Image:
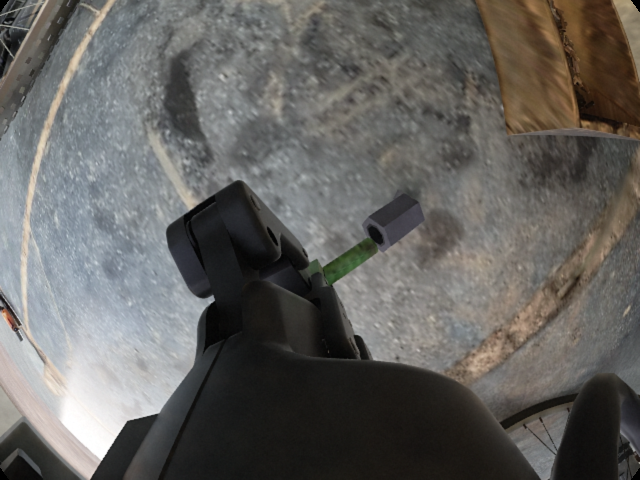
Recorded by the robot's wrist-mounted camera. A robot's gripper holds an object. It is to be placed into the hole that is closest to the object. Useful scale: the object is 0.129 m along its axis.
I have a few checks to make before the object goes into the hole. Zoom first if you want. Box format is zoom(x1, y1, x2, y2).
zoom(310, 210, 420, 320)
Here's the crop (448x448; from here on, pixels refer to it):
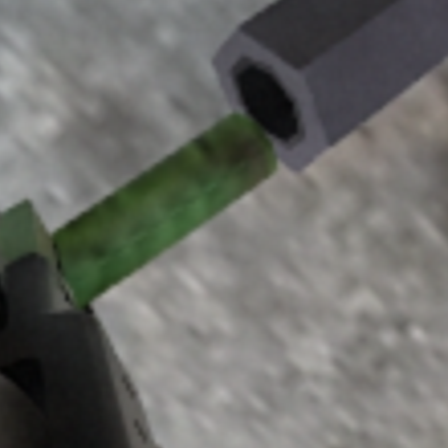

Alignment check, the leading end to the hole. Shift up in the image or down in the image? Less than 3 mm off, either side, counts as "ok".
up

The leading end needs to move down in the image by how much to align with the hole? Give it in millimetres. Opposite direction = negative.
-4.1

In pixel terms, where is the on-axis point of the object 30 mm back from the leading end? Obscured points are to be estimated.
[110, 241]

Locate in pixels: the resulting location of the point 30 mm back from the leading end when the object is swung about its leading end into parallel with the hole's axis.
[115, 241]

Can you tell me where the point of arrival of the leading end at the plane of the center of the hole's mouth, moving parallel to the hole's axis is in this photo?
[281, 123]

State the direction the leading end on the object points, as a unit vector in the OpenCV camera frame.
[0.82, -0.52, 0.24]

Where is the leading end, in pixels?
[257, 140]

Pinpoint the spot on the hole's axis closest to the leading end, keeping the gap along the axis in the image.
[242, 120]

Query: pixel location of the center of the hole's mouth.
[267, 103]

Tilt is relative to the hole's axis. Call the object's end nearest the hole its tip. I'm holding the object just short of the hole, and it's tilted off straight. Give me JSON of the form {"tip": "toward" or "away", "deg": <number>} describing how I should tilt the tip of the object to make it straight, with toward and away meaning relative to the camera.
{"tip": "away", "deg": 5}

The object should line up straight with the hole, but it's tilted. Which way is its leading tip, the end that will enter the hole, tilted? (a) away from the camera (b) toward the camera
b
